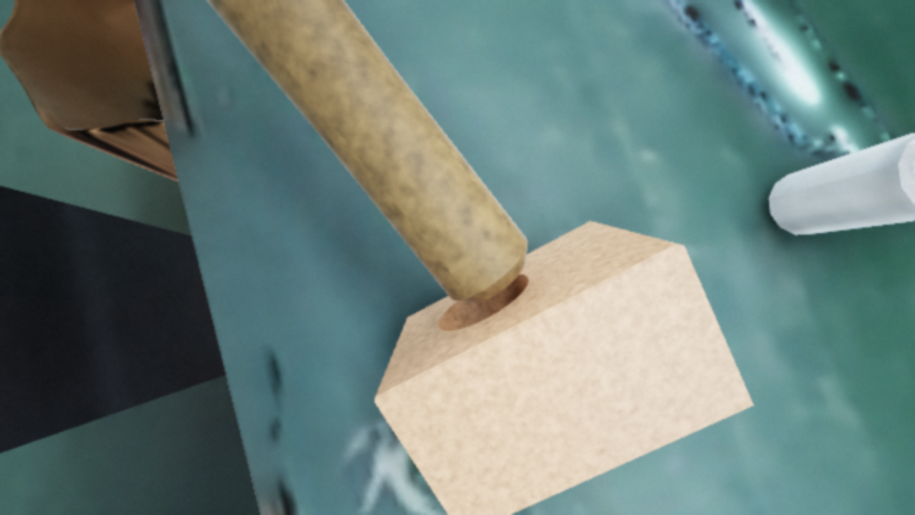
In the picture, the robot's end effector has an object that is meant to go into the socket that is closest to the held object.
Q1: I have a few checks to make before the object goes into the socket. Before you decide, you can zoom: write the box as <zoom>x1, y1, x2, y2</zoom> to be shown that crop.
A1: <zoom>200, 0, 630, 430</zoom>
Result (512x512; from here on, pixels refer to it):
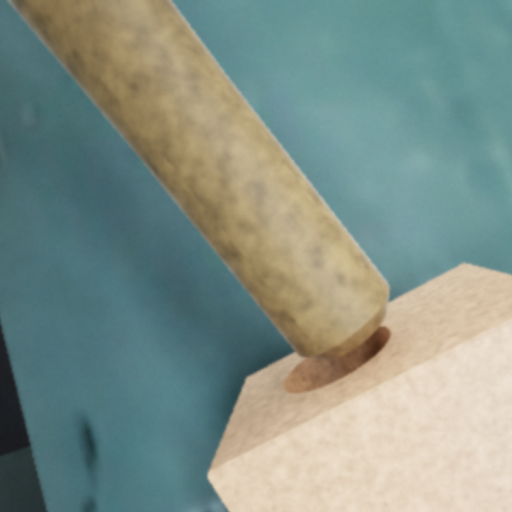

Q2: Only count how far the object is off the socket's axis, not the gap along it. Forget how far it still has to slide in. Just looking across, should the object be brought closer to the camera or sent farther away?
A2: farther away

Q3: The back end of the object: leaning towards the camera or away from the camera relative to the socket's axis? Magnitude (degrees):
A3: towards, 5°

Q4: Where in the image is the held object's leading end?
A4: (352, 331)

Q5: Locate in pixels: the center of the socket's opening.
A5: (335, 357)

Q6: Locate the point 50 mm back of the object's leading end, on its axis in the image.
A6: (143, 69)

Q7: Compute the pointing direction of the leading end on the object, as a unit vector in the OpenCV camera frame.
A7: [0.62, 0.75, 0.24]

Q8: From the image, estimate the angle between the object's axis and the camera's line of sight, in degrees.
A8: 70°

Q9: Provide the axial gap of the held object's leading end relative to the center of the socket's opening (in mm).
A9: 4.0 mm

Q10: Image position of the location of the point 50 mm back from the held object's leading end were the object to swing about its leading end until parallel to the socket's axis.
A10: (197, 46)

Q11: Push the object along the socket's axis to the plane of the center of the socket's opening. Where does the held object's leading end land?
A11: (363, 351)

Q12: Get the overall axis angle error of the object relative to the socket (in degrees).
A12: 11°
